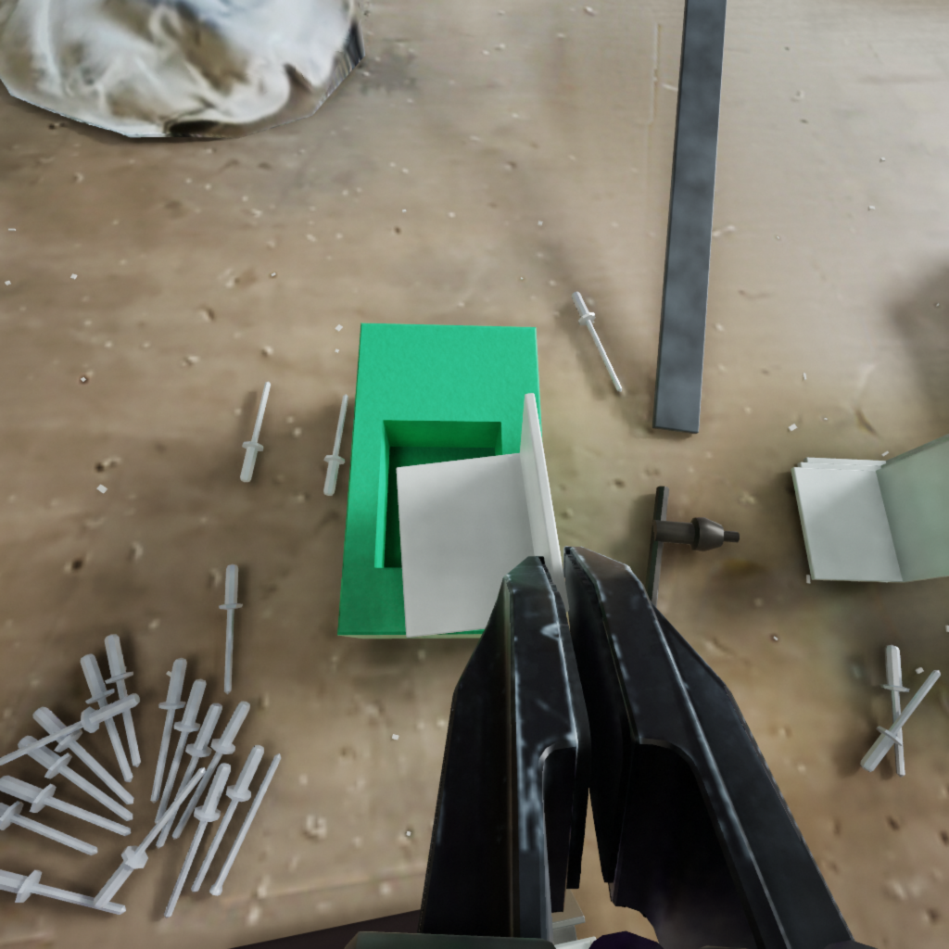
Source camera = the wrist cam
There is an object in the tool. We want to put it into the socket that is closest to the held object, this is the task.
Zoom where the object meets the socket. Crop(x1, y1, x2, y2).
crop(280, 260, 800, 780)
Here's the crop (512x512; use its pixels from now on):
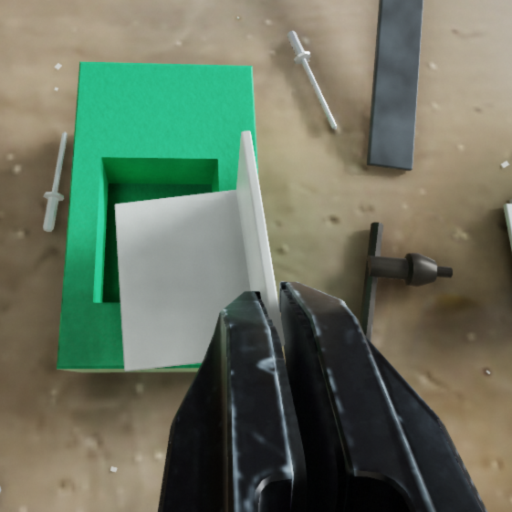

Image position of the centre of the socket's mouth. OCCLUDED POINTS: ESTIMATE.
(158, 226)

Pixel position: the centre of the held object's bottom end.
(187, 276)

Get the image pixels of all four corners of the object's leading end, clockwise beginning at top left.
(115, 206), (243, 191), (267, 355), (125, 371)

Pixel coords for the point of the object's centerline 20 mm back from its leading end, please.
(181, 257)

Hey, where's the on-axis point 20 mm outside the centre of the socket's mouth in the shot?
(158, 202)

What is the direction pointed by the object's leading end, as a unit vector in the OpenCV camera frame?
[0.05, 0.32, 0.94]

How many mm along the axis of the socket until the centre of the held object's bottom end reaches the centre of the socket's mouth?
12.0 mm

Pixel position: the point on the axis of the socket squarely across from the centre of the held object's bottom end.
(158, 213)

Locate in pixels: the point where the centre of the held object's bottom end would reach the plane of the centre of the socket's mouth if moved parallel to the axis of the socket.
(185, 285)

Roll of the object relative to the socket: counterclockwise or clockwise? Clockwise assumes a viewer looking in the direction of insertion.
Counterclockwise

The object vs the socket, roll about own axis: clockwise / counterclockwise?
Counterclockwise

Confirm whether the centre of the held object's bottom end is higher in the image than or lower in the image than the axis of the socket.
Lower

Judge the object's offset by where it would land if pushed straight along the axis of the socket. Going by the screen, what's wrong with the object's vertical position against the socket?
It's low

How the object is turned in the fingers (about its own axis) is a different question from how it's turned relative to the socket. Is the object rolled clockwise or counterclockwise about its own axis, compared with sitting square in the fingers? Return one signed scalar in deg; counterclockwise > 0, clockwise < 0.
7

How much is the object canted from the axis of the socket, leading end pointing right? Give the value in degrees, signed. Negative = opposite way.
6
